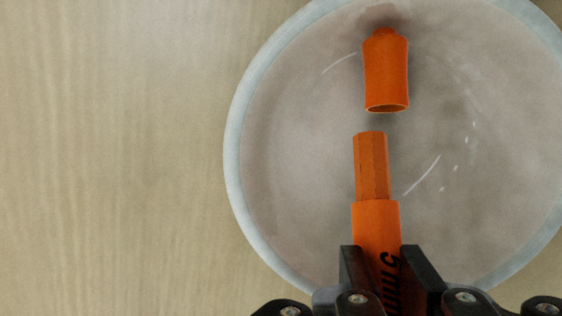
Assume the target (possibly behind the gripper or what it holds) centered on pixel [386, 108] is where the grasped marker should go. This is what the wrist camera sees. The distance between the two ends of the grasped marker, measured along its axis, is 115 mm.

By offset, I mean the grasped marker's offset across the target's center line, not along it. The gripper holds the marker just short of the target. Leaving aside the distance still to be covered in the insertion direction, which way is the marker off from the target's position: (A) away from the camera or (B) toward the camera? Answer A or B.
B
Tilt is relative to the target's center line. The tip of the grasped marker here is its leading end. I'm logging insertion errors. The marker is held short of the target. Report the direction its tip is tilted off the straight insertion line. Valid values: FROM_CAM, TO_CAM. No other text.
FROM_CAM
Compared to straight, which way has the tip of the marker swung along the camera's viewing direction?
Away from the camera
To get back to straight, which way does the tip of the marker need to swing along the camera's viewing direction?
Toward the camera
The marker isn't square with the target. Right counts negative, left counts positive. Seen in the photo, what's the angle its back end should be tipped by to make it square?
2°
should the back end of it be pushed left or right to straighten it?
left
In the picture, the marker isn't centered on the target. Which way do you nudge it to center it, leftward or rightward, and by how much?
Rightward, 6.9 mm
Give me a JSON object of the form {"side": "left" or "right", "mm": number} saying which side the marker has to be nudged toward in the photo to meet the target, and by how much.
{"side": "right", "mm": 6.9}
